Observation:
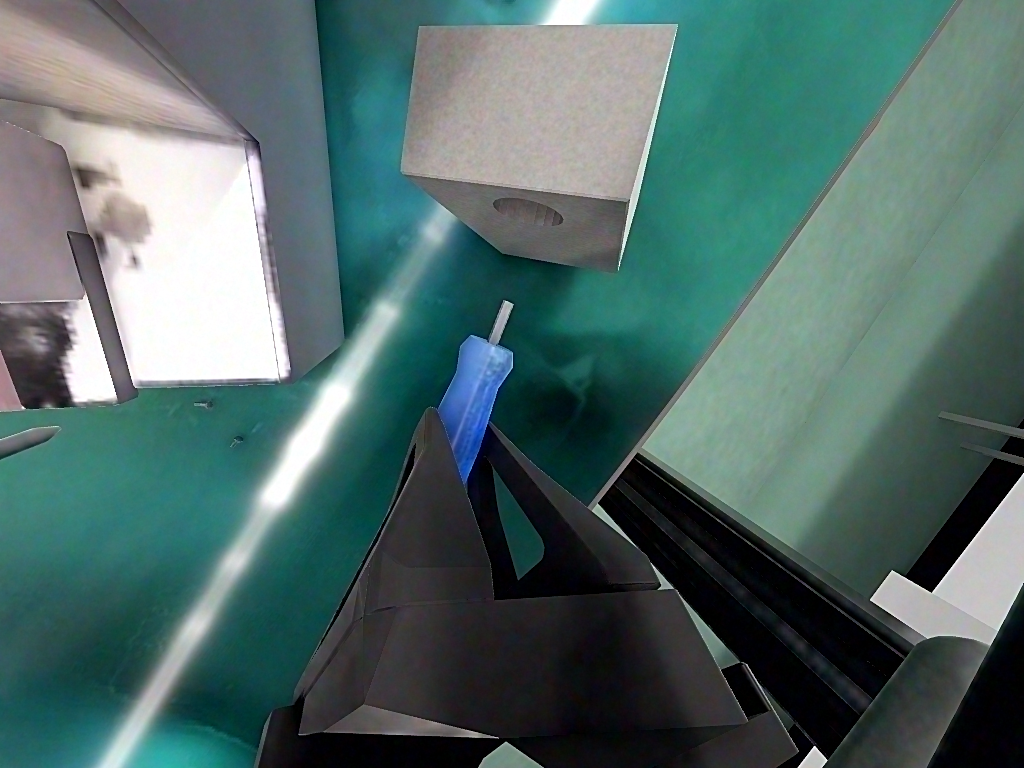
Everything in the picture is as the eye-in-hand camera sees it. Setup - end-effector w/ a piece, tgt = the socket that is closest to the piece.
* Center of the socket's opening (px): (528, 213)
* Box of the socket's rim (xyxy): [492, 197, 563, 226]
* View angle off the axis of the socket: 74°
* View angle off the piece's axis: 87°
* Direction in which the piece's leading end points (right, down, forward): [0.38, -0.91, -0.18]
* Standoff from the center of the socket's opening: 29.6 mm

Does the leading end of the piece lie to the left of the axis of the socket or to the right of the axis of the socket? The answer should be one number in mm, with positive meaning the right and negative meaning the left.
-0.2
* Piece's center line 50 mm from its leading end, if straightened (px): (481, 431)
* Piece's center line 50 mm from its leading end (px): (459, 426)

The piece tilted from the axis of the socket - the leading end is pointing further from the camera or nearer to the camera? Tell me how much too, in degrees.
Further, 1°
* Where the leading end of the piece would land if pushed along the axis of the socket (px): (527, 213)

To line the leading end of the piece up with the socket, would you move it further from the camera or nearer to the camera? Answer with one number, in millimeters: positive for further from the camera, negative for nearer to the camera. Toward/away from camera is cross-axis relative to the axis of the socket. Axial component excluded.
-0.6
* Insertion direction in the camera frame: [0.22, -0.95, -0.21]
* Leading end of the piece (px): (508, 302)

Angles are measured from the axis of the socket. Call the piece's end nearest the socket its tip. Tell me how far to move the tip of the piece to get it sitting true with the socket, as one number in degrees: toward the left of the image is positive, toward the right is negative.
10°

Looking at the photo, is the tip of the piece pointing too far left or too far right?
It's pointing too far right.
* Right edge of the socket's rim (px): (563, 221)
